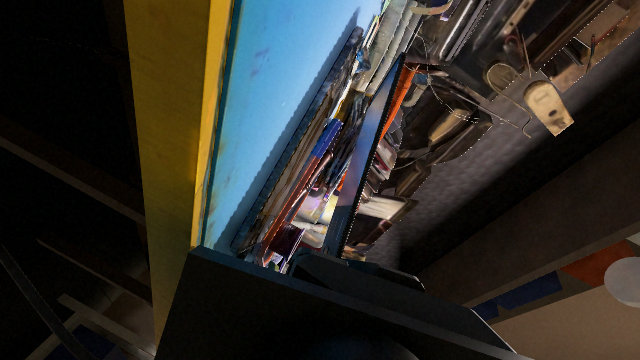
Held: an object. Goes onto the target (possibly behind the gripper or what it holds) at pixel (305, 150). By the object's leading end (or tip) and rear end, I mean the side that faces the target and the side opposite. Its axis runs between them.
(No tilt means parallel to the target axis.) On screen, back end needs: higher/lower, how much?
Lower, 9°

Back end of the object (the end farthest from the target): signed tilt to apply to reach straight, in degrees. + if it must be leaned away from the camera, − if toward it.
-4°

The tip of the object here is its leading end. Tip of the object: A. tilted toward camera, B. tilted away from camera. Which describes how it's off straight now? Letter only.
A
